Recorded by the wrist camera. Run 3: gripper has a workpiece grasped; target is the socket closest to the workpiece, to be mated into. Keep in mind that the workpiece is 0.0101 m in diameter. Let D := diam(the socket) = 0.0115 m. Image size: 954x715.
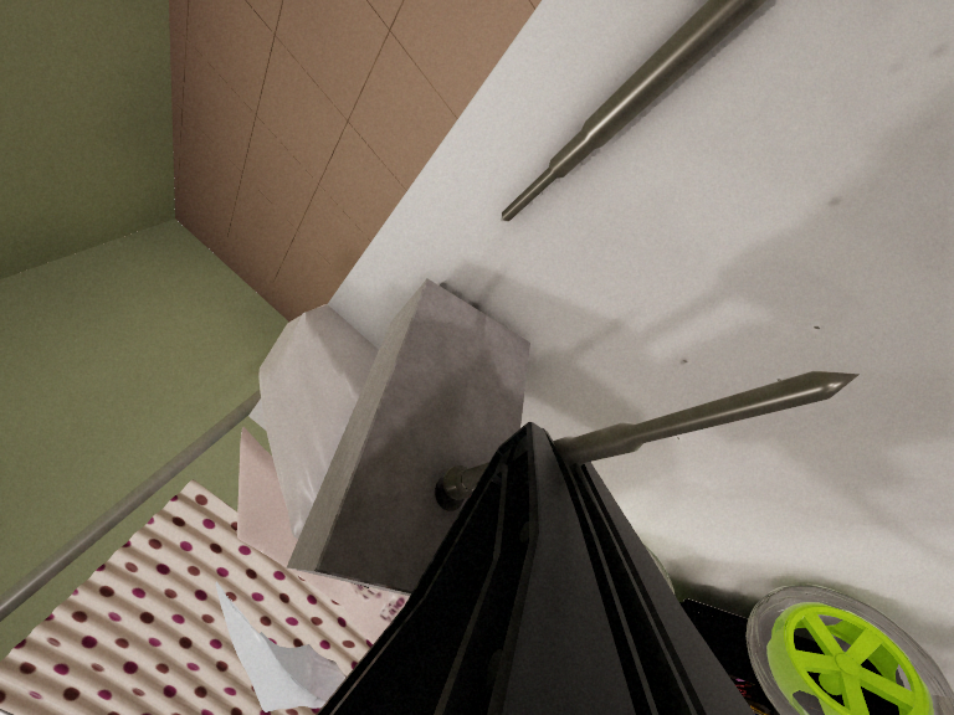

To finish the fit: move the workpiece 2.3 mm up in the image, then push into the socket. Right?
Not yet. That move goes the wrong way. Tilt the workpiece's tail end 10 degrees away from the camera, pivoting on its leading end. Move the workpiece 2.3 mm down in the image. Then slide it straight in.
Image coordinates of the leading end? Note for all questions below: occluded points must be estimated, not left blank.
(457, 482)
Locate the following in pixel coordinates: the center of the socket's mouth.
(450, 492)
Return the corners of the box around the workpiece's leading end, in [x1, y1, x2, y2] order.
[442, 466, 471, 499]
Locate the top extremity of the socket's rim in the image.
(446, 474)
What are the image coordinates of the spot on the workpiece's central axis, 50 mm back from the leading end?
(547, 458)
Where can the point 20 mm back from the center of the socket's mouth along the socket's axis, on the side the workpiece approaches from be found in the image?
(485, 483)
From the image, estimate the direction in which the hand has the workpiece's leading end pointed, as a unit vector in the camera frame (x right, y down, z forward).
[-0.42, 0.39, 0.82]
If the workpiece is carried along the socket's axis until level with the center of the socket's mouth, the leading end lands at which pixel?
(448, 485)
